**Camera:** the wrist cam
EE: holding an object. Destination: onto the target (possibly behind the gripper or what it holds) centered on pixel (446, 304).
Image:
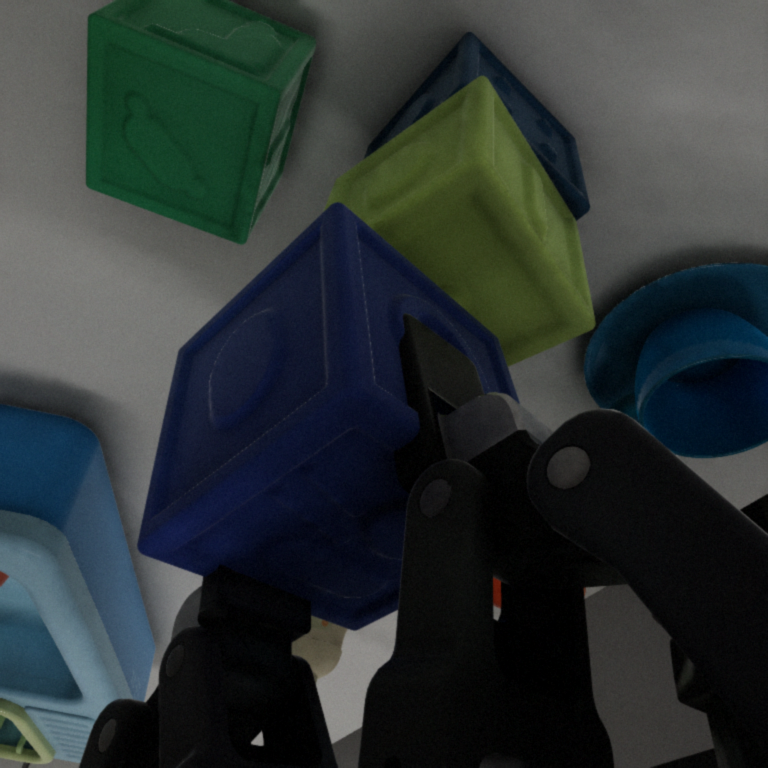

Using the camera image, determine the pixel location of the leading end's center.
(340, 342)
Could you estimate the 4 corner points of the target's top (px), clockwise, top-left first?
(295, 277), (482, 156), (598, 330), (421, 408)
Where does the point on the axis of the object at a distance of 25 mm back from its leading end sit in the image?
(344, 421)
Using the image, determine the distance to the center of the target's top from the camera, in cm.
15.6 cm
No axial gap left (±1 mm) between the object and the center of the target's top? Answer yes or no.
No
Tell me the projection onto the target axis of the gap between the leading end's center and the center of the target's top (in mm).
15.4
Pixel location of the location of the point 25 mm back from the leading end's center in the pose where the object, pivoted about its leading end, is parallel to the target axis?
(320, 420)
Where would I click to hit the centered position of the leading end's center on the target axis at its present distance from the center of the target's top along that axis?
(443, 343)
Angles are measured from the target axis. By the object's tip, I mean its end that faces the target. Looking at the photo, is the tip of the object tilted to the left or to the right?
To the left.
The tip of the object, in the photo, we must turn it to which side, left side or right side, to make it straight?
right
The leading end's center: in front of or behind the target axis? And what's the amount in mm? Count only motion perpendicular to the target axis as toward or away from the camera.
5.2 mm behind
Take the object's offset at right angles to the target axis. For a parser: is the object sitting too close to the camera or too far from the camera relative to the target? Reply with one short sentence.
It is too far from the camera.
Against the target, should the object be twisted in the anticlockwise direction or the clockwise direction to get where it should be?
clockwise
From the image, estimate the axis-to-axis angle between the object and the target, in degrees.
11.6
